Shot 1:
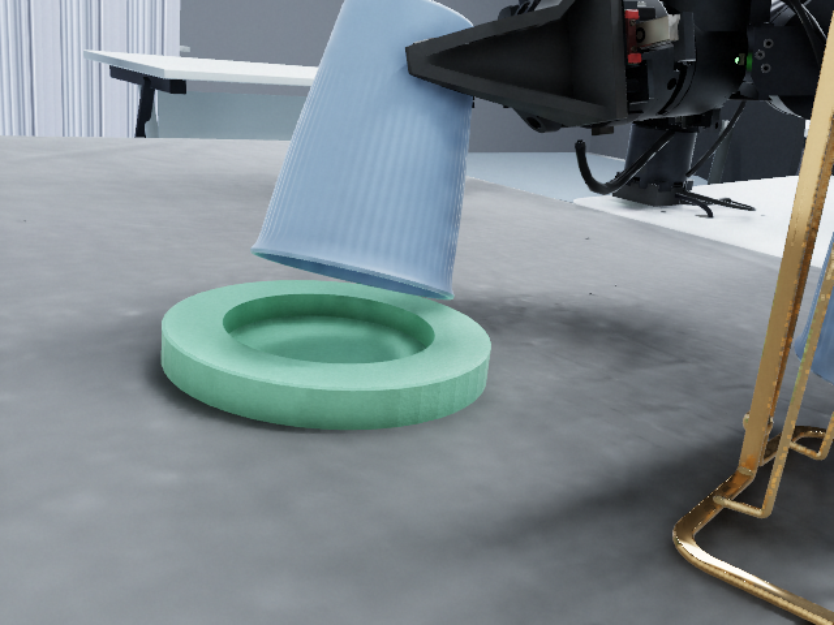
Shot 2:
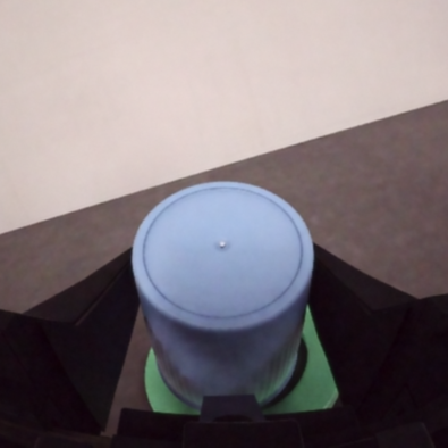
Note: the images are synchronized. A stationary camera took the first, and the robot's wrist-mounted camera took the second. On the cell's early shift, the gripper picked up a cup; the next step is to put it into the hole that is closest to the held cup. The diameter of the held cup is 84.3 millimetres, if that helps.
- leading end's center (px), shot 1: (352, 277)
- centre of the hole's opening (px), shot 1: (330, 324)
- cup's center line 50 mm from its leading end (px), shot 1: (378, 158)
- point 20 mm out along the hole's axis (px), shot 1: (333, 278)
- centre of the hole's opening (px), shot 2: (240, 355)
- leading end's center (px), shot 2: (226, 347)
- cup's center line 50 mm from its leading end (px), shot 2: (224, 315)
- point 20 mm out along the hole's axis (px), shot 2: (233, 339)
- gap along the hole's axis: 21.2 mm
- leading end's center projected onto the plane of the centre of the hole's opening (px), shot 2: (234, 364)
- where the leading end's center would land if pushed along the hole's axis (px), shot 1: (348, 326)
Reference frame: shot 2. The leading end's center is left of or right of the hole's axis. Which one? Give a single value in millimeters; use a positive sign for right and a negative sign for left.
-5.9
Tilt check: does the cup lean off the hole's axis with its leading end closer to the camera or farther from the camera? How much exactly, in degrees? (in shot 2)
farther, 19.1°
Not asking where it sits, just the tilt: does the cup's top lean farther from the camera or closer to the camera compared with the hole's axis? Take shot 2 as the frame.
closer
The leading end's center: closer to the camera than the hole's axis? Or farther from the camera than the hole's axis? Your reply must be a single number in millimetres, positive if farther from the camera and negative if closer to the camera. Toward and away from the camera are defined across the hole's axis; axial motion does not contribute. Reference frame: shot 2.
-4.6
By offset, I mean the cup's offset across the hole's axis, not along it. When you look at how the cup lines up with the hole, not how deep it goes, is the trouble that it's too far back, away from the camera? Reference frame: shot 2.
No
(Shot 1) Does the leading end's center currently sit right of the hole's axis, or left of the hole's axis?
right
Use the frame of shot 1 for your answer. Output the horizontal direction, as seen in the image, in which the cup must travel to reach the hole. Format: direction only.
left
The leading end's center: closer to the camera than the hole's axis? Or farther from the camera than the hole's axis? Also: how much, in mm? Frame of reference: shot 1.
closer, 0.9 mm
